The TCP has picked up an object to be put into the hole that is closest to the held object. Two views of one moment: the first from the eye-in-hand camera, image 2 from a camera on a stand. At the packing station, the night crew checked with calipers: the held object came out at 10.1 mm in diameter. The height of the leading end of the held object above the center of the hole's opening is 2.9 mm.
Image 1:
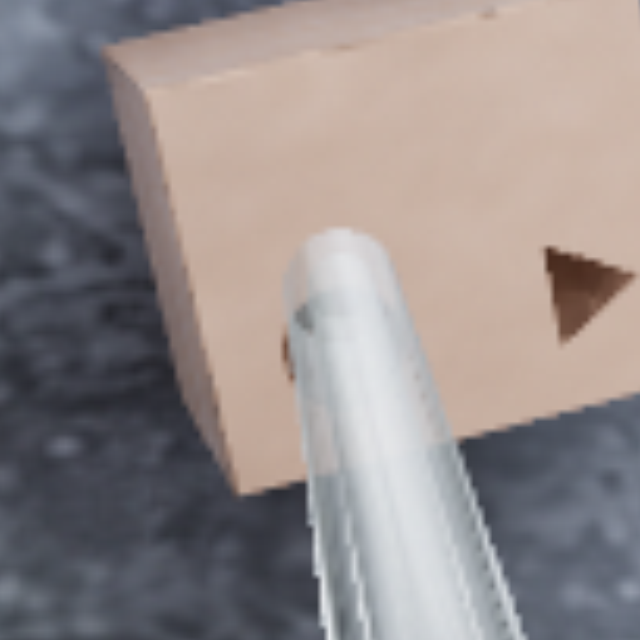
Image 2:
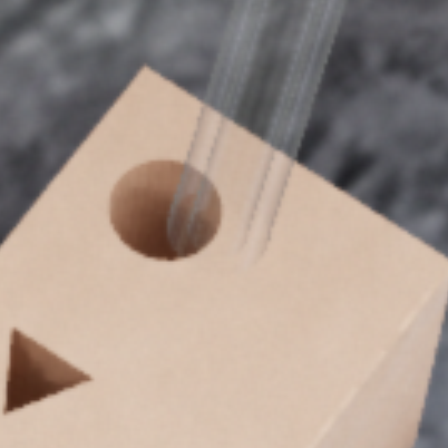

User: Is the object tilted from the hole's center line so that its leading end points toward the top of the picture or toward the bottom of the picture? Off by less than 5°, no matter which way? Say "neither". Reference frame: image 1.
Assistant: neither
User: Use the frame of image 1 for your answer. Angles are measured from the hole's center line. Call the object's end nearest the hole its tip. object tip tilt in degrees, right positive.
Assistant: 8
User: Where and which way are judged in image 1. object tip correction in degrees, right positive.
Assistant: -8
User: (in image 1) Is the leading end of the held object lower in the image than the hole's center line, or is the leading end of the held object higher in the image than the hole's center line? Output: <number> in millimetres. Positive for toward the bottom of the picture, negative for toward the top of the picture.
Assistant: -6.2
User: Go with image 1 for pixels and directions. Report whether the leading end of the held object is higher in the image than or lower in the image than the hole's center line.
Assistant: higher
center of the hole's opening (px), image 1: (344, 348)
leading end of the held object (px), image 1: (340, 286)
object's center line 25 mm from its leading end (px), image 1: (354, 346)
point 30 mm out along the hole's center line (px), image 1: (411, 424)
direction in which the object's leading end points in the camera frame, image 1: [-0.07, -0.22, 0.97]
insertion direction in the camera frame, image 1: [-0.21, -0.21, 0.96]
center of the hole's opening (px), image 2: (165, 209)
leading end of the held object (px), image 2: (217, 232)
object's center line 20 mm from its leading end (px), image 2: (252, 121)
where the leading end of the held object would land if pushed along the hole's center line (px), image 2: (215, 246)
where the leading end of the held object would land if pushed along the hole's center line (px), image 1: (334, 280)
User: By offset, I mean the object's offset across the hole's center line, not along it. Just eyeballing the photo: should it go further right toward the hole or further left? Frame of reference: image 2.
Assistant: It should go further left.
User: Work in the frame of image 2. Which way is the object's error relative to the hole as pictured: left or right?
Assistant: Right
